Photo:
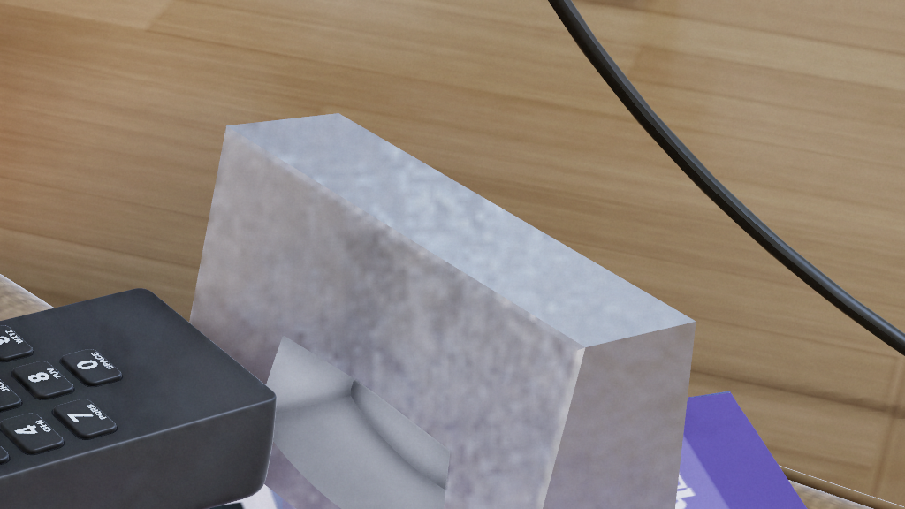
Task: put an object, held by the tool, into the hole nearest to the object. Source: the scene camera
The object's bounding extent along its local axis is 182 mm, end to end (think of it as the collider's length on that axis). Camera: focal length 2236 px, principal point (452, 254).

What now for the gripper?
Tilt the object's rear end 2.2° up in the image and 6.9° toward the camera, pivoting on its leading end. Move the object 0.0150 m down in the image and 0.0166 m toward the camera. Then push it straight in.
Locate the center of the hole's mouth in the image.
(351, 446)
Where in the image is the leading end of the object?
(210, 391)
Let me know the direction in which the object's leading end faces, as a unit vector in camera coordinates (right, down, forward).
[0.77, -0.19, 0.61]
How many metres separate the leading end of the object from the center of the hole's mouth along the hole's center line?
0.0146 m
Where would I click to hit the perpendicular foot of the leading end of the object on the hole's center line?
(287, 462)
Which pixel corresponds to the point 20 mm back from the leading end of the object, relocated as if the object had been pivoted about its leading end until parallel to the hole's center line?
(117, 411)
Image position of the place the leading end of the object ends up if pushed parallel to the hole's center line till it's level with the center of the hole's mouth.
(273, 378)
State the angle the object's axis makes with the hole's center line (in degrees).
7.2
